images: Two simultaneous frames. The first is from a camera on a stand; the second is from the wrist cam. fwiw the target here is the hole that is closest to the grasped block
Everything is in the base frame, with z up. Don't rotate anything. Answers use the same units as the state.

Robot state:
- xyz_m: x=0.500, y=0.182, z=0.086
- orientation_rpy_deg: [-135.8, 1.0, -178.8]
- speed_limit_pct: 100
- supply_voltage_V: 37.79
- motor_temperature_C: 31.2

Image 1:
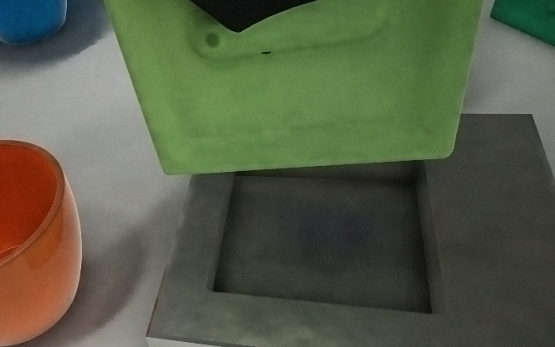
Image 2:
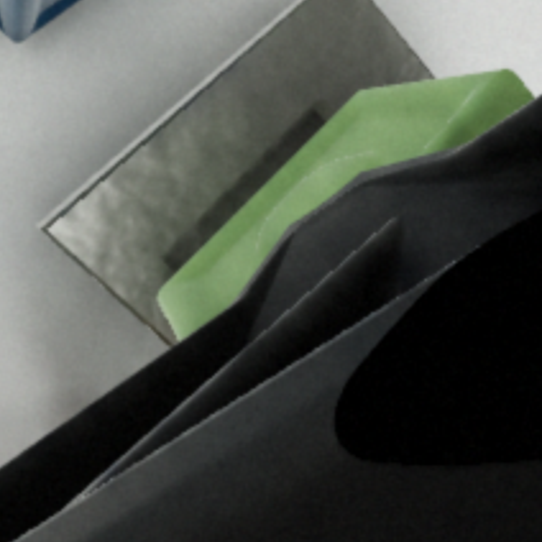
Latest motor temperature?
31.2 C

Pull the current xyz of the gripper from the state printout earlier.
x=0.500, y=0.182, z=0.086

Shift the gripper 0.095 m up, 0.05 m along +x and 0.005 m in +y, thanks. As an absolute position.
x=0.550, y=0.187, z=0.181
